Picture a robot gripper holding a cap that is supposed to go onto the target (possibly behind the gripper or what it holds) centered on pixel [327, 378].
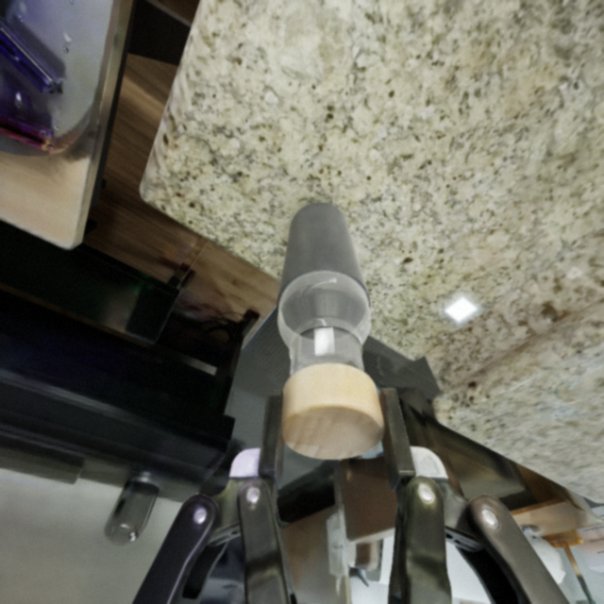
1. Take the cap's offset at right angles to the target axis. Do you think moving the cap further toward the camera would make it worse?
Yes
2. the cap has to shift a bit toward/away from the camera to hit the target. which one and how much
away, 2.6 mm
